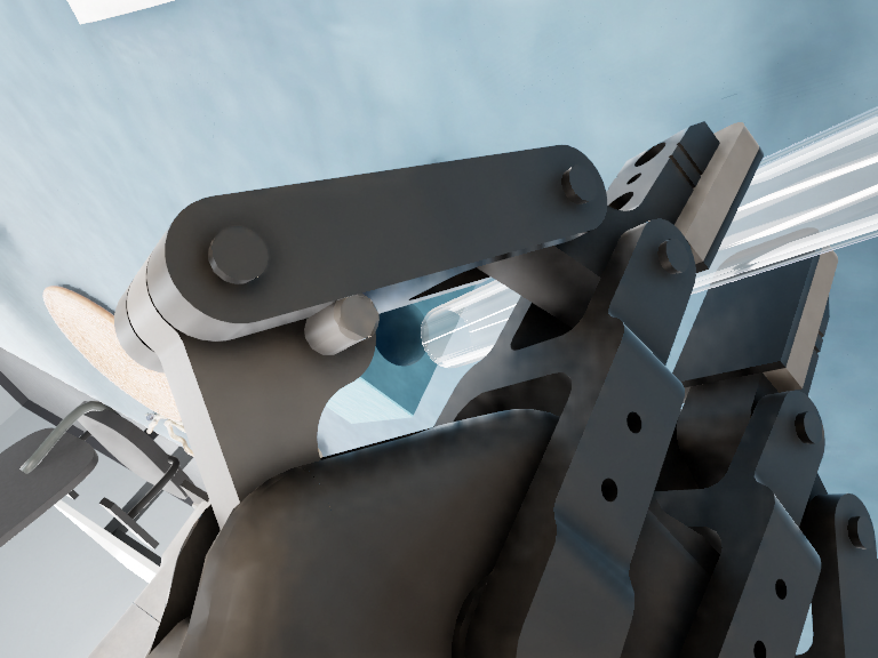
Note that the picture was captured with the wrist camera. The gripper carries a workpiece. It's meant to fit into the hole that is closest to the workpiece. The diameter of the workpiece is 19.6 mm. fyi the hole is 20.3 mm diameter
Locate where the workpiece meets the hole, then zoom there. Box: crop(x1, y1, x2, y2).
crop(340, 260, 540, 460)
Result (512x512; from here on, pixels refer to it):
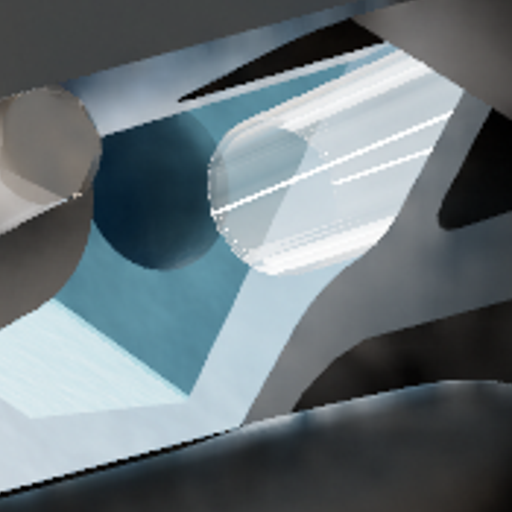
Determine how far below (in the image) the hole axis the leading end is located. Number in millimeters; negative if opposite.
5.0
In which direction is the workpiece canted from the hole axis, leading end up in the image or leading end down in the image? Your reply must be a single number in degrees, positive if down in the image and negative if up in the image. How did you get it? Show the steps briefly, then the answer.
Leading end at (275, 196)
20 mm back along its center line: (374, 158)
If it were straight, that would be at (382, 169)
The difference has a component of 12.4 px up in the image
At about 8.96 px/mm, that's 12.4 / 8.96 = 1.4 mm
Its tail end leans asin(1.4 / 20) = 4° that way, so its leading end points down in the image
=> 4
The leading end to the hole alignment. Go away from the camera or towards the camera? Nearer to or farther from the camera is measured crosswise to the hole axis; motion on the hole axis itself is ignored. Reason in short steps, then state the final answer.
Leading end at (275, 196), hole at (158, 184)
Gap along the axis ≈ 2.0 mm
Pushed straight in, it lands at (265, 199)
Its miss has a component of 99.3 px away from the camera
Scale that way ≈ 6.8 px/mm
Offset = 99.3 / 6.8 = 14.6 mm
=> towards
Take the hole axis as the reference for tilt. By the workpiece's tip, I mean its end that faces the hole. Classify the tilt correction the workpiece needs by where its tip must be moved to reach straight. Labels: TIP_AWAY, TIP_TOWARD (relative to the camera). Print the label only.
TIP_TOWARD
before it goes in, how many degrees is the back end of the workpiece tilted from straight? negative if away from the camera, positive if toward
+2°
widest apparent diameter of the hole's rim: 174 px
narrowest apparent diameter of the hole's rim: 143 px
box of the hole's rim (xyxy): [83, 99, 229, 270]
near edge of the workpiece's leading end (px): (210, 214)
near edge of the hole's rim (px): (86, 203)
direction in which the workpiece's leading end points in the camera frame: [-0.55, 0.22, 0.81]
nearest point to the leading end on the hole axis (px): (168, 181)
